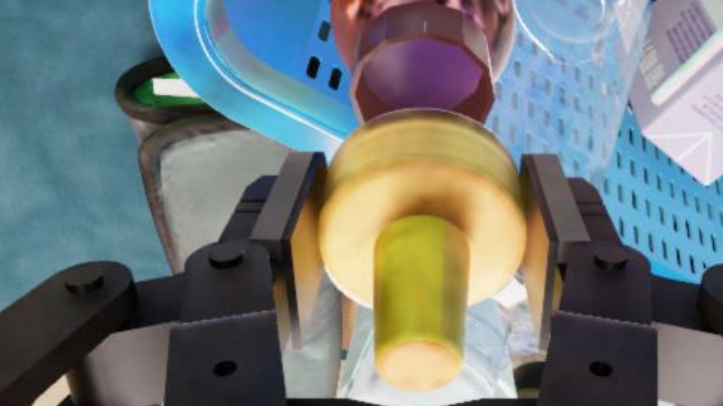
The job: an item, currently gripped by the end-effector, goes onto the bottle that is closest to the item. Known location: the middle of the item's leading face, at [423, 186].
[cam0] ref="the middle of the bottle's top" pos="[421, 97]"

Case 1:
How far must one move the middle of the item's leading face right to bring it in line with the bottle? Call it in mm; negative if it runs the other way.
-0.6
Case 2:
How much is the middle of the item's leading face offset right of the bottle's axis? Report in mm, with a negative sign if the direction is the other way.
0.6
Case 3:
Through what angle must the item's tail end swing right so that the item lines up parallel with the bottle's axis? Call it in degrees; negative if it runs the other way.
0.6
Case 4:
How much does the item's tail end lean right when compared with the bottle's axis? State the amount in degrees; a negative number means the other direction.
-0.6
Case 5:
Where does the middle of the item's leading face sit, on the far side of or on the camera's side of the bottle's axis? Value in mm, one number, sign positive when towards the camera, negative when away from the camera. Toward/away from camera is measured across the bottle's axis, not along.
-2.5
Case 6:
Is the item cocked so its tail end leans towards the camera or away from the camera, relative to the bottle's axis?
towards
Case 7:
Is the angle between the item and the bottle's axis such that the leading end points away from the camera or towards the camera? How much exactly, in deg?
away, 3.3 degrees
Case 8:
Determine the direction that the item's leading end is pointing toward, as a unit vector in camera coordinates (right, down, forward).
[-0.01, -0.64, 0.77]
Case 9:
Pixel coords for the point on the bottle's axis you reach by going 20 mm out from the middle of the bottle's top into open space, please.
[421, 148]
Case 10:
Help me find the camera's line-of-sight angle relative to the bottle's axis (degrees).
34.4 degrees
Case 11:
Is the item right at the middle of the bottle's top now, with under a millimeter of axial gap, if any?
no
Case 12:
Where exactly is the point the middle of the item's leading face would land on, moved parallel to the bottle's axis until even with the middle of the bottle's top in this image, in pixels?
[424, 105]
